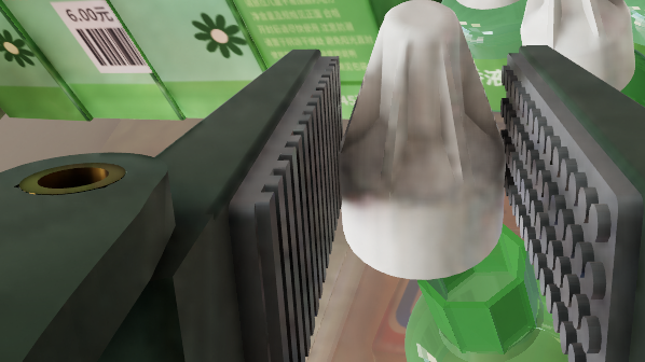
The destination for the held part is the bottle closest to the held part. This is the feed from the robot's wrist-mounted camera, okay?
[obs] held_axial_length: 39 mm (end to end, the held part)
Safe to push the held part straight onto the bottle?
No. Tilt the held part's back end 15° left, pivoting on its bottom. Move the held part 6 mm right and 1 mm away from the camera. Then slide it straight on.
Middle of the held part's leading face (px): (422, 220)
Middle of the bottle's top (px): (471, 262)
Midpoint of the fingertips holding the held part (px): (421, 124)
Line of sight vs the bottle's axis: 38°
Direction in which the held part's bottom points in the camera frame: [0.01, 0.72, 0.70]
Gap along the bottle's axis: 17 mm
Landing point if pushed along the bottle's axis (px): (445, 276)
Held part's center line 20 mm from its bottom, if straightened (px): (389, 137)
